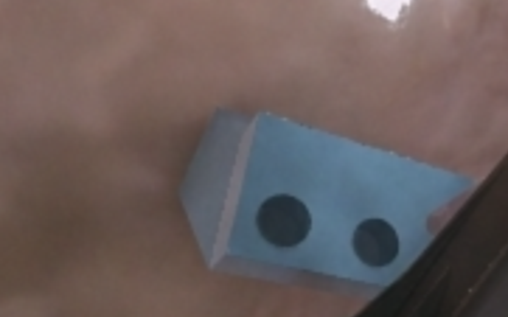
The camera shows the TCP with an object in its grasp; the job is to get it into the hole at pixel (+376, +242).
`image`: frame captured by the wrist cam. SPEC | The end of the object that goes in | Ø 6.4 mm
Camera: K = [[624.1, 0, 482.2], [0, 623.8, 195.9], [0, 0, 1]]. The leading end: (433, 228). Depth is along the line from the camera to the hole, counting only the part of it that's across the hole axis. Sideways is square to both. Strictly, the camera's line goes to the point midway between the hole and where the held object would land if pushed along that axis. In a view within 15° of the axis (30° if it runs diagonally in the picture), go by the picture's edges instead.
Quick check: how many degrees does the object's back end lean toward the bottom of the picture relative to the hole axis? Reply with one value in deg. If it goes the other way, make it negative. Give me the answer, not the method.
-4.4

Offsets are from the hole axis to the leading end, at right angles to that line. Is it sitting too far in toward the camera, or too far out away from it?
Too far out away from it

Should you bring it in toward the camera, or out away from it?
In toward the camera
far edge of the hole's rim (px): (396, 232)
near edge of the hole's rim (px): (354, 252)
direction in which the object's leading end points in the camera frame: [-0.56, 0.35, 0.75]
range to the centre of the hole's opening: 14.4 cm
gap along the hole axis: 13 mm
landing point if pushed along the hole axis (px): (407, 240)
